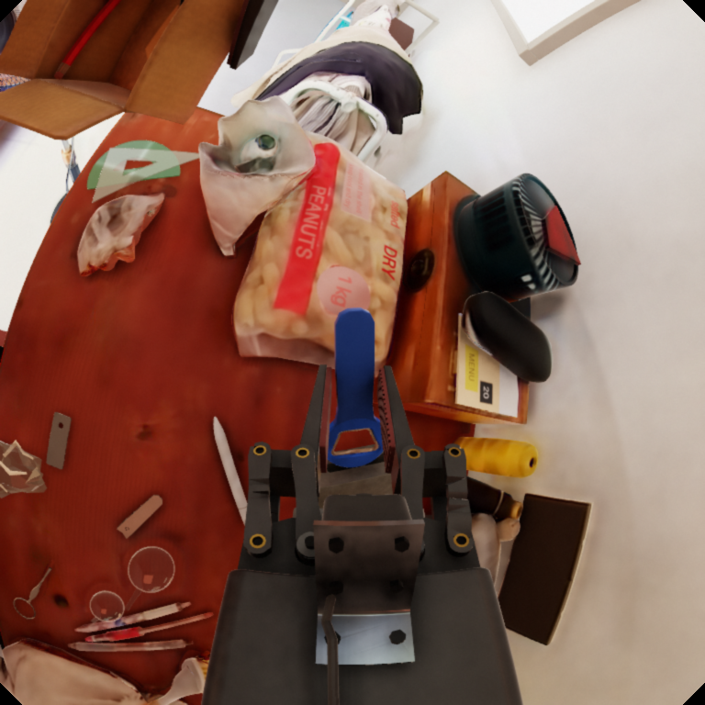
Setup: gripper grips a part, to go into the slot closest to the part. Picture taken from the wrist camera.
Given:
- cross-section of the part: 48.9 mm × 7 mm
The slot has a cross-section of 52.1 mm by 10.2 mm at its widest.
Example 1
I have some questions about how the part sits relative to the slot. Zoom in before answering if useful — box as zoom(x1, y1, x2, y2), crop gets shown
zoom(200, 260, 500, 560)
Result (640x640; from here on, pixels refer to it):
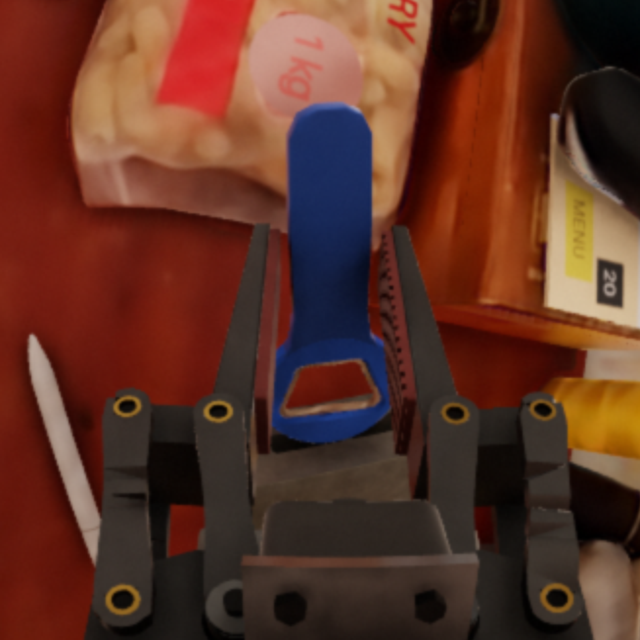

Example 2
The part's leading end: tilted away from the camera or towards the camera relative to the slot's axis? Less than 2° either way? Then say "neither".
neither

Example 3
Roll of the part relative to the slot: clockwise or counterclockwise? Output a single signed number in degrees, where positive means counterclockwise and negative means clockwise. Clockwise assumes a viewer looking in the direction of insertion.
-6

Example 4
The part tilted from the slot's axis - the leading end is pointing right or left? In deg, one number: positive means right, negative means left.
1

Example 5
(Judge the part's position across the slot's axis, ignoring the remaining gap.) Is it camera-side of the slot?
Yes.

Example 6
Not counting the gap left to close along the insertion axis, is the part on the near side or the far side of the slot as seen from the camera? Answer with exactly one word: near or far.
near

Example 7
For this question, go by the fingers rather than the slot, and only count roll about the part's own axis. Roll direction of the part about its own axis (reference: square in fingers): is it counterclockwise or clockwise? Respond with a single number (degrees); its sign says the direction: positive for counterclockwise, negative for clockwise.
10
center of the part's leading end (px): (329, 437)
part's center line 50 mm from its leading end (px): (329, 327)
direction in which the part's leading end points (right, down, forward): [0.00, 0.91, 0.42]
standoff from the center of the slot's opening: 7 mm
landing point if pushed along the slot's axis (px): (329, 450)
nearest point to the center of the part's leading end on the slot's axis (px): (337, 419)
